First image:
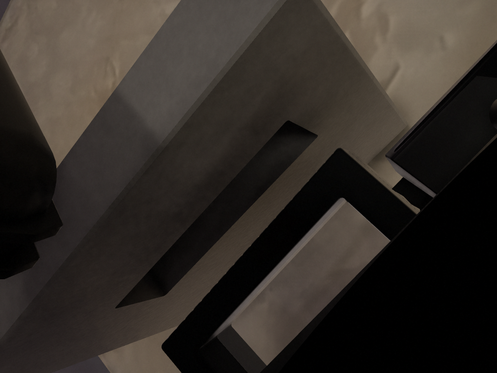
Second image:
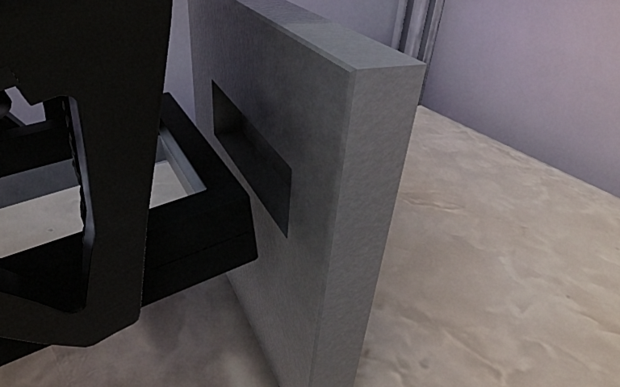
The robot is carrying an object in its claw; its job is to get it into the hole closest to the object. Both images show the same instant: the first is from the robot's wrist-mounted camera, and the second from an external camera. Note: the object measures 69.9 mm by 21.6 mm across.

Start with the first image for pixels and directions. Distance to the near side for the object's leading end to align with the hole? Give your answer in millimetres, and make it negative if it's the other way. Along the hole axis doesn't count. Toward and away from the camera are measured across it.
0

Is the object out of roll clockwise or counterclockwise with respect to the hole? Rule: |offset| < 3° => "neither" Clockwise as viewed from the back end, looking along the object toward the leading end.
neither

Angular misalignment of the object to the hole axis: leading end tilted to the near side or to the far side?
Near side

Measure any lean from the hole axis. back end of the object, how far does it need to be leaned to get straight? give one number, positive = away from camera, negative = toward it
-6°

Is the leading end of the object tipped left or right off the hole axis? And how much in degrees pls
6° left

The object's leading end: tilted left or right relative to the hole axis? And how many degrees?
6° left
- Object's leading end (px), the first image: (256, 248)
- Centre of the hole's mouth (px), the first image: (215, 222)
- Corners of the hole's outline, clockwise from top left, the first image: (287, 119), (318, 135), (165, 295), (113, 309)
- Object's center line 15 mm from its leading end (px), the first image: (296, 289)
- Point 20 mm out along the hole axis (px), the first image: (259, 280)
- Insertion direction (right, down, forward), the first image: [-0.60, -0.72, 0.36]
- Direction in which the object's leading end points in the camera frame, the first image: [-0.69, -0.68, 0.25]
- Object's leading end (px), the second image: (208, 163)
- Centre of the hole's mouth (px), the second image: (244, 147)
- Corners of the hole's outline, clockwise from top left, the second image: (211, 78), (292, 169), (287, 239), (213, 134)
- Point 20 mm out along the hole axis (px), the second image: (181, 156)
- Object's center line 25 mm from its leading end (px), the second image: (123, 189)
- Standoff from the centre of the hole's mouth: 13 mm
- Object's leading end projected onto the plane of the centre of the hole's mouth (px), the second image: (248, 157)
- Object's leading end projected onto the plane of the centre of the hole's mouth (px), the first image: (228, 212)

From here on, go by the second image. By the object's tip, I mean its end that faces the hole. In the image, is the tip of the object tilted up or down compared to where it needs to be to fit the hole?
up

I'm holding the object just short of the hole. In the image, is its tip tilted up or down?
Up
